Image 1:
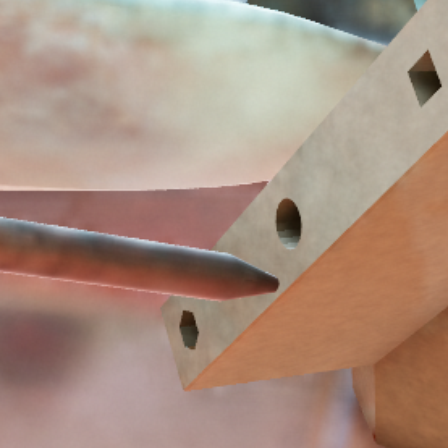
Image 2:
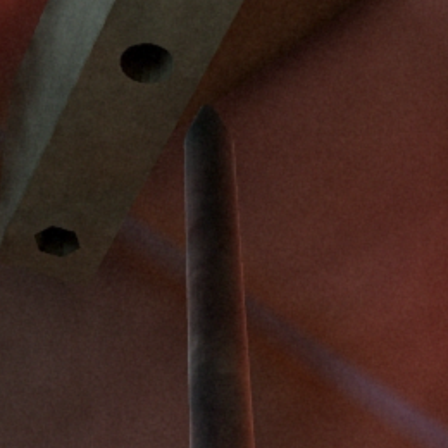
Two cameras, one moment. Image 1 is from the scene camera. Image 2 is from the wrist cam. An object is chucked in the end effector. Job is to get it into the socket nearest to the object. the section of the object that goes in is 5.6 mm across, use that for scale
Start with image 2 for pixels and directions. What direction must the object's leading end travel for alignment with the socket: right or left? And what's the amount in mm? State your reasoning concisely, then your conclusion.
Leading end at [207, 112], socket at [147, 63]
Gap along the axis ≈ 4.4 mm
Pushed straight in, it lands at [208, 85]
Its miss has a component of 61.9 px right
Scale that way ≈ 8.66 px/mm
Offset = 61.9 / 8.66 = 7.1 mm
Final answer: 7.1 mm left

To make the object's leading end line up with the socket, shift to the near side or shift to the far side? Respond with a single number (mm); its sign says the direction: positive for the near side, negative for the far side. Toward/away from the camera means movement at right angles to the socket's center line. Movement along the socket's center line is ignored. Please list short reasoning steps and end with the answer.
Image 2: leading end at [207, 112], socket at [147, 63]
Image 1: leading end at [273, 284], socket at [288, 223]
Let g be the gap along the axis, d the offset away from image 2's camera, and s the offset to the right in image 2
s ≈ 7.1 mm
In image 2 it looks 4.9 mm out along the axis: 0.68 g + 0.73 d - 0.02 s = 4.9
In image 1 it looks 7.1 mm across the axis (down is positive): 0.68 d + 0.73 s = 7.1
Solving: g = 4.4 mm, d = 2.8 mm
Final answer: +2.8

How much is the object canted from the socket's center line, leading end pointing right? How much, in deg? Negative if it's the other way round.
-1

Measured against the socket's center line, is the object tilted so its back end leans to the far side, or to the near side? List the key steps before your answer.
If it were straight, the object would be seen about 45° from end-on
It's seen about 26° from end-on
Its back end leans 45 - 26 = 19° to the near side, so its leading end points to the far side
Final answer: near side
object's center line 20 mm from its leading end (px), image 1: [141, 263]
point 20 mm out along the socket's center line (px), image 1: [139, 237]
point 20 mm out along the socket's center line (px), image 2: [140, 191]
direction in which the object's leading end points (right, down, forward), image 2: [-0.09, -0.62, 0.78]
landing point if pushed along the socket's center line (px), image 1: [305, 281]

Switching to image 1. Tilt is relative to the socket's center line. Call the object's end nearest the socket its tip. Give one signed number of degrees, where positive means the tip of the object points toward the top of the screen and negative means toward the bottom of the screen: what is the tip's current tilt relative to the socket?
-12

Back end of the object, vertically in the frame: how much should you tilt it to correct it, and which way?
12°, down
